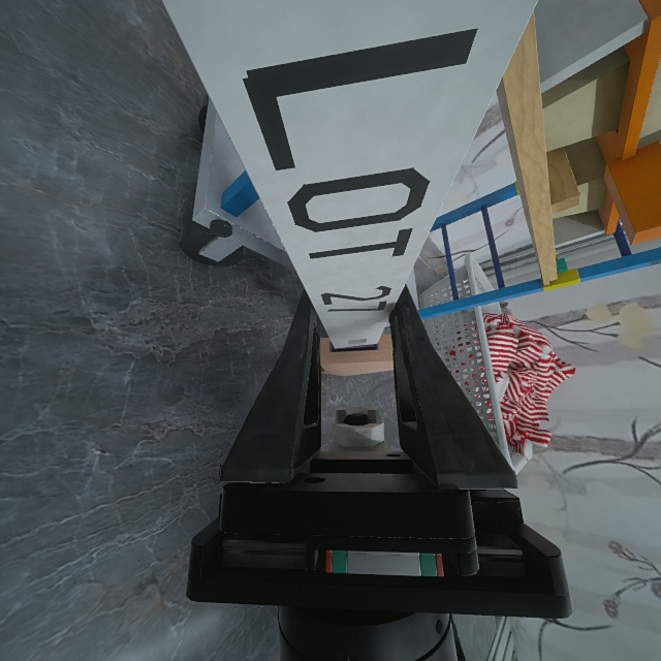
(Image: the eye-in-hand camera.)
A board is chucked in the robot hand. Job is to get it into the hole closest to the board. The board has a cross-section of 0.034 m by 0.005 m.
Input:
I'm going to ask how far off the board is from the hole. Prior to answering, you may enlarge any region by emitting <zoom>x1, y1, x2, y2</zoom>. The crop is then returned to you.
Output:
<zoom>290, 260, 410, 380</zoom>
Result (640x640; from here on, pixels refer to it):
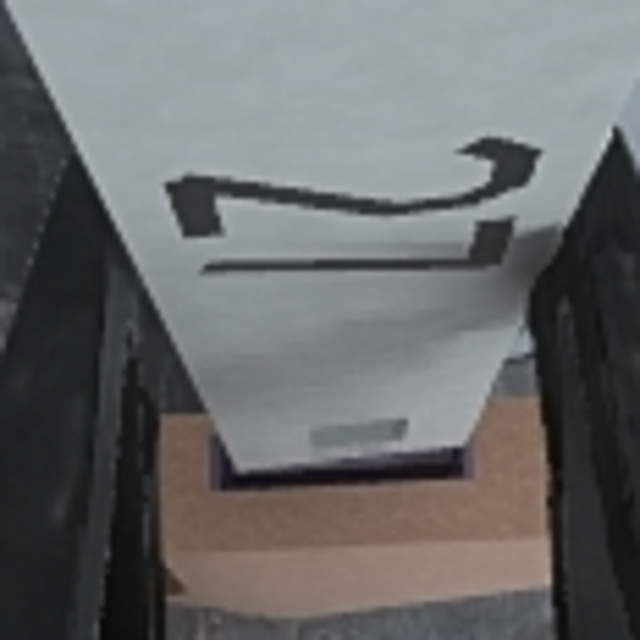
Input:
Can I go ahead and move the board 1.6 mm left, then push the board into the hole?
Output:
No. Swing the board's rear end 5 degrees up in the image, pivoting on its leading end. Roll it 4 degrees clockwise, as seen from its rear end. Then make that move, and slide it straight in.
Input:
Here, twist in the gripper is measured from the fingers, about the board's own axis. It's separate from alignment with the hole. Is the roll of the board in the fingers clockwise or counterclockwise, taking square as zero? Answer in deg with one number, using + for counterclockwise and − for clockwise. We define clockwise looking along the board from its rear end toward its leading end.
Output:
5
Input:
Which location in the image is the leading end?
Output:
x=348, y=441
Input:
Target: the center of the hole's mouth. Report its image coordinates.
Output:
x=339, y=457
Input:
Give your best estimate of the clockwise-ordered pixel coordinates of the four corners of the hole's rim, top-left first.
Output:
x=218, y=436, x=459, y=423, x=463, y=478, x=220, y=490
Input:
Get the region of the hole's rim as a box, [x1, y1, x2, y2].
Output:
[218, 423, 463, 490]
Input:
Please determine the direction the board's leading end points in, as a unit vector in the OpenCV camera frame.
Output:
[0.09, 0.21, 0.97]
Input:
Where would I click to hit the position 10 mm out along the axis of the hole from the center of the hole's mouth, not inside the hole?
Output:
x=337, y=441
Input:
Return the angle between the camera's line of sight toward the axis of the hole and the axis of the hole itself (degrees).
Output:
14 degrees
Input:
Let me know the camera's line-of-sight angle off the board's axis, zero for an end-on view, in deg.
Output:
10 degrees
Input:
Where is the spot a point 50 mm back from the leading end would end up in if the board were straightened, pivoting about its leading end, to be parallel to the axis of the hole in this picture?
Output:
x=339, y=336
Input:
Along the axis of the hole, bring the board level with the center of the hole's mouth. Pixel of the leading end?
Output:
x=350, y=458
